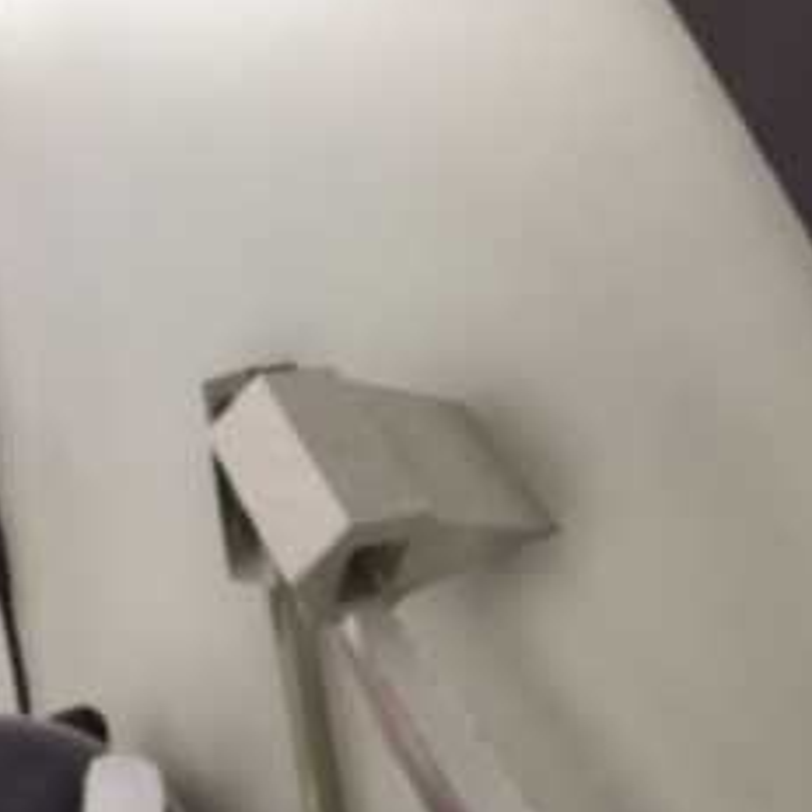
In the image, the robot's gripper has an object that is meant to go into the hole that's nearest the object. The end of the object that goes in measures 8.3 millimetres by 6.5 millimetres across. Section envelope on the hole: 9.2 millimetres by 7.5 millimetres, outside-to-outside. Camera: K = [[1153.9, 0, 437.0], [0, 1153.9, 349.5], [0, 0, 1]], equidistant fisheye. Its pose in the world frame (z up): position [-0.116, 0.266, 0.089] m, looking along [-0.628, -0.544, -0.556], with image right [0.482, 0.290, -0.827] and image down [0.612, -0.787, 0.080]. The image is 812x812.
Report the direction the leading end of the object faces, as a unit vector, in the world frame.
[-1.00, 0.00, -0.03]
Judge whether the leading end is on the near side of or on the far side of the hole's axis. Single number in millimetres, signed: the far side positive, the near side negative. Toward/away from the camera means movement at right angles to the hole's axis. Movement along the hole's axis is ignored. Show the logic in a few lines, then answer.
Leading end at (362, 622), hole at (371, 571)
Gap along the axis ≈ 0.9 mm
Pushed straight in, it lands at (358, 616)
Its miss has a component of 31.5 px to the far side
Scale that way ≈ 4.6 px/mm
Offset = 31.5 / 4.6 = 6.8 mm
Final answer: 6.8
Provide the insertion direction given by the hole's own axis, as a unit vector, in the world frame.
[-1.00, 0.00, 0.00]
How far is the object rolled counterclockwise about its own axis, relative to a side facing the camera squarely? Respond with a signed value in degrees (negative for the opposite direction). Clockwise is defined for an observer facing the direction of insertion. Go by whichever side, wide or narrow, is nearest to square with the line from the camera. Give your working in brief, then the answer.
Across its leading end, its midline runs from (342, 627) to (381, 617)
Square to the camera, that would run from (343, 633) to (381, 612)
So it's rolled about 27° clockwise
Final answer: -27
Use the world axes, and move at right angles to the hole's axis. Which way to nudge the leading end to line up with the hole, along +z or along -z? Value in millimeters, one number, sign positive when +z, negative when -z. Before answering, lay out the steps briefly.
Move right ≈ 3.9 mm, along [0.00, 0.55, -0.83]
Move to the far side ≈ -6.8 mm, along [0.00, -0.83, -0.55]
z: 3.9 × -0.83 + -6.8 × -0.55 = 0.5 mm
Final answer: 0.5
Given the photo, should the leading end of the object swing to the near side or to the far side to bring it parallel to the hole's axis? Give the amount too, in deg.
1° to the near side
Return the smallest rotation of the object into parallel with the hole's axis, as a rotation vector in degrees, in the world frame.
[0, 2, 0]
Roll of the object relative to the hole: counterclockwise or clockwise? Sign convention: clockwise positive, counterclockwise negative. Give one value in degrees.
-5
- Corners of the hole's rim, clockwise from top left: (352, 548), (412, 537), (389, 593), (331, 605)
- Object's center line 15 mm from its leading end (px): (422, 726)
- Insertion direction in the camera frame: [-0.48, -0.61, 0.63]
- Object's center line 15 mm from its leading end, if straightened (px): (425, 725)
